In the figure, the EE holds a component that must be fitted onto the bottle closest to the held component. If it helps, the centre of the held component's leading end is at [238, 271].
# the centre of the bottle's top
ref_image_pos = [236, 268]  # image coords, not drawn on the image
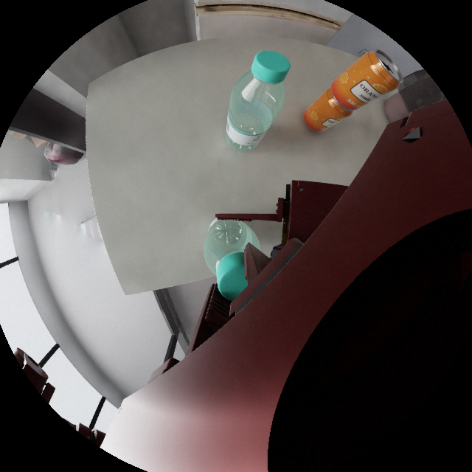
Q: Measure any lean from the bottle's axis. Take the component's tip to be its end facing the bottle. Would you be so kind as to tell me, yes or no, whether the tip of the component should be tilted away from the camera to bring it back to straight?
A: Yes
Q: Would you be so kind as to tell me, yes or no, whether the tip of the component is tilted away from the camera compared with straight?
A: No
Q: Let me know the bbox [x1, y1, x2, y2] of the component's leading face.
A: [216, 251, 260, 288]
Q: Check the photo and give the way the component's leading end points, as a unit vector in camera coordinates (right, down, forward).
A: [-0.12, -0.37, 0.92]
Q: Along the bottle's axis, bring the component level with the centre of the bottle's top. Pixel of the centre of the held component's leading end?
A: [236, 265]
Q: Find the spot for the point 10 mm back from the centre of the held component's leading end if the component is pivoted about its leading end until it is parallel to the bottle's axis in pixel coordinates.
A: [240, 276]
